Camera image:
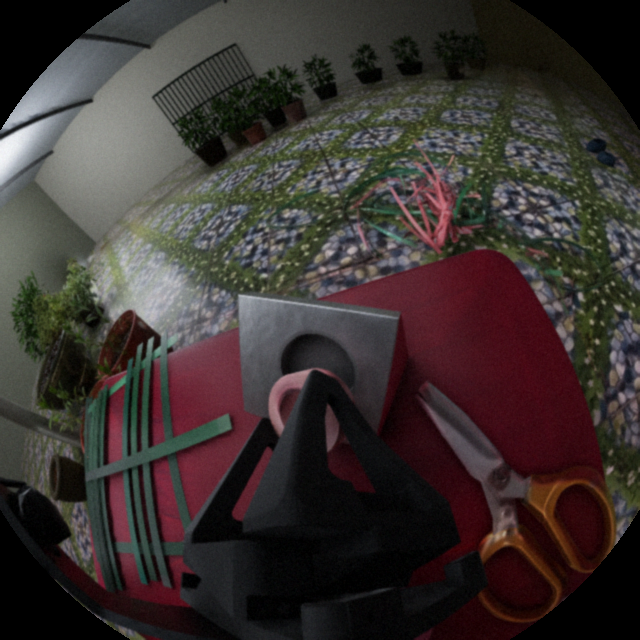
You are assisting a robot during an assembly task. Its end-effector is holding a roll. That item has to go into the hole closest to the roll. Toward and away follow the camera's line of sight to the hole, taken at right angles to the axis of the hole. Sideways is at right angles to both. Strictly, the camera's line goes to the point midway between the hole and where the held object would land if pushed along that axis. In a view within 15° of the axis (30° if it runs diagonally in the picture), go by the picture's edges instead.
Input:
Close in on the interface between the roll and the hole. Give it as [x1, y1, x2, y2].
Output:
[210, 290, 390, 470]
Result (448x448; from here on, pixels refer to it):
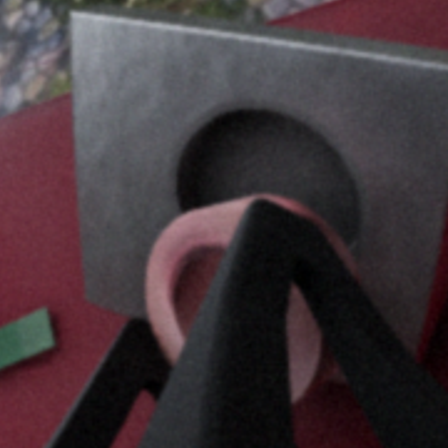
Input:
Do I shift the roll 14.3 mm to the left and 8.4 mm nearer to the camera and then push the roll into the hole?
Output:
Not yet. Tilt the roll's back end 19° to the right and 4° further from the camera, pivoting on its leading end. Then make that move, and guide it straight in.
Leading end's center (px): (274, 293)
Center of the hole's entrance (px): (263, 203)
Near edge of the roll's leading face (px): (332, 226)
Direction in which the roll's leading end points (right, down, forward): [0.56, 0.01, 0.83]
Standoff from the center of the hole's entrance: 13.5 mm
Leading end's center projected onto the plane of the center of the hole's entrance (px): (294, 263)
